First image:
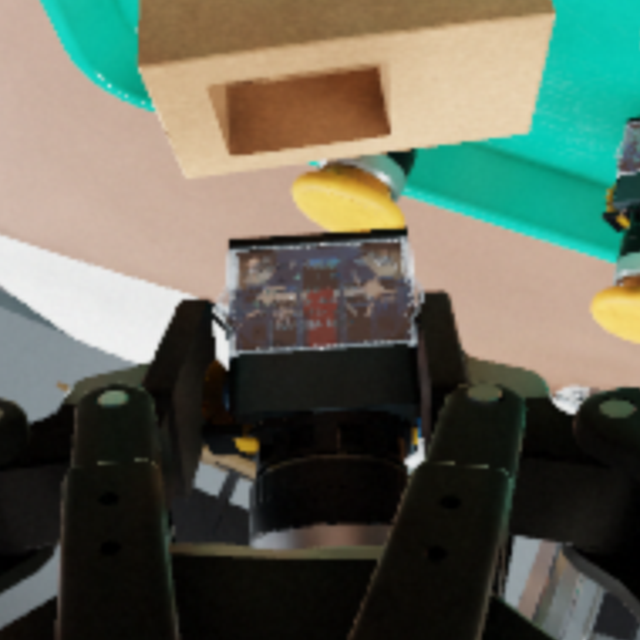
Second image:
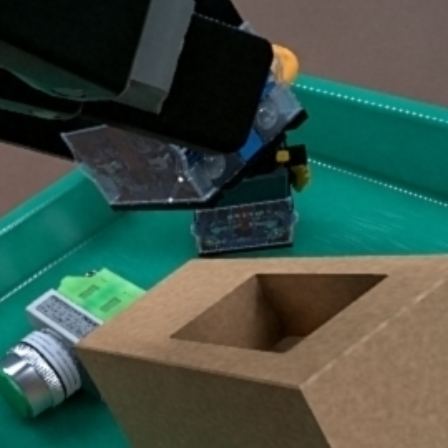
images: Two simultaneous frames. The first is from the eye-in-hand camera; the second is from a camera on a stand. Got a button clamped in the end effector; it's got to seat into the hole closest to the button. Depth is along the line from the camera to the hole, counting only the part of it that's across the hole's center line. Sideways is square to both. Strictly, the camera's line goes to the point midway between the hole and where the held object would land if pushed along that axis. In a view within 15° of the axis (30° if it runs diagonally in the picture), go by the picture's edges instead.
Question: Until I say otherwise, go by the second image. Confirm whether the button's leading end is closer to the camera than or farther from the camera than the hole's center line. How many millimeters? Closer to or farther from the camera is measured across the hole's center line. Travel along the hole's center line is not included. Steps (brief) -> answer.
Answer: The second image: leading end at [202, 169], hole at [268, 309]
The first image: leading end at [322, 271], hole at [303, 112]
Let g be the gap along the axis, d the offset away from the second image's camera, and s the offset to the right in the second image
s ≈ 1.3 mm
In the second image it looks 35.1 mm out along the axis: 0.91 g + 0.41 d = 35.1
In the first image it looks 0.0 mm across the axis (right is positive): 0.84 d - 0.55 s = 0.0
Solving: g = 38.2 mm, d = 0.9 mm
=> farther, 0.9 mm

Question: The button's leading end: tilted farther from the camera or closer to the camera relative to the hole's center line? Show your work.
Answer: If it were straight, the button would be seen about 76° from end-on
It's seen about 68° from end-on
Its back end leans 76 - 68 = 8° closer to the camera, so its leading end points farther from the camera
=> farther
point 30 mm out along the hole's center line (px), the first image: [318, 232]
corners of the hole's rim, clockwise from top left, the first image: [205, 85], [389, 60], [390, 136], [229, 157]
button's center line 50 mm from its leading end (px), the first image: [333, 508]
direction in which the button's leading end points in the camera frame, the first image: [-0.06, -0.77, 0.64]
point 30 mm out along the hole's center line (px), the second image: [213, 202]
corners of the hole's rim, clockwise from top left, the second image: [167, 338], [255, 273], [391, 274], [283, 354]
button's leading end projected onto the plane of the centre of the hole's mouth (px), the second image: [273, 305]
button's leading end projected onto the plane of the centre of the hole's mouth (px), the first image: [304, 116]

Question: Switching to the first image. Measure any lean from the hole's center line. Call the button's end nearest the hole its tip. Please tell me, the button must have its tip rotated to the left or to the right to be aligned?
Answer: To the left.
